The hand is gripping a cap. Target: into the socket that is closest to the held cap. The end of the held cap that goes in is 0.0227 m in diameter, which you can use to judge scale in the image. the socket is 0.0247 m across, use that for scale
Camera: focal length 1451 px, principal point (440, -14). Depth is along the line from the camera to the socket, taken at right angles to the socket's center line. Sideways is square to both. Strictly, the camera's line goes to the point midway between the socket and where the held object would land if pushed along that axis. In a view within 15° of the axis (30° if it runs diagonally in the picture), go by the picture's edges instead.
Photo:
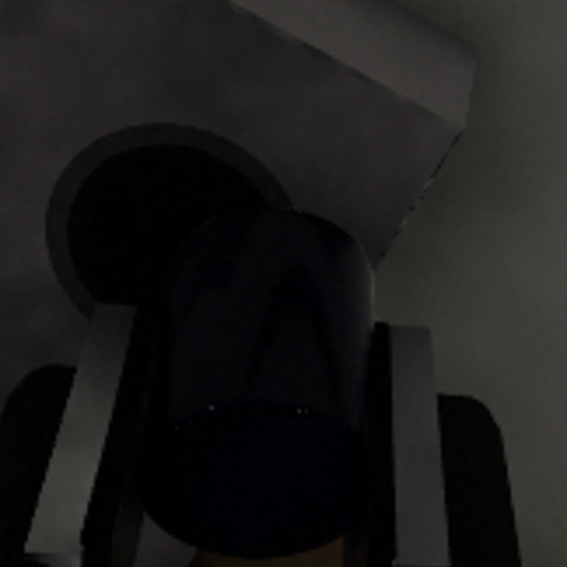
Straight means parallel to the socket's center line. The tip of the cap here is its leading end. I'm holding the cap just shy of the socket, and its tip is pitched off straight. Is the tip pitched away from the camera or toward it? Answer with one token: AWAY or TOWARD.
TOWARD
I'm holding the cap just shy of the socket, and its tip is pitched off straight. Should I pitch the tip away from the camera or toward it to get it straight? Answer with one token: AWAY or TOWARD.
AWAY
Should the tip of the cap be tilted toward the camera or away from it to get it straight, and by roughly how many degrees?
Away from the camera, 11.1°
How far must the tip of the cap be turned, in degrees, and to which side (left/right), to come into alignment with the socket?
13.6 degrees, right
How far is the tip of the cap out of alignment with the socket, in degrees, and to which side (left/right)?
13.6 degrees, left
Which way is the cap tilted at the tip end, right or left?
Left
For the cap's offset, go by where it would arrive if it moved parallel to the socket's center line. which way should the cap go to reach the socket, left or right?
left
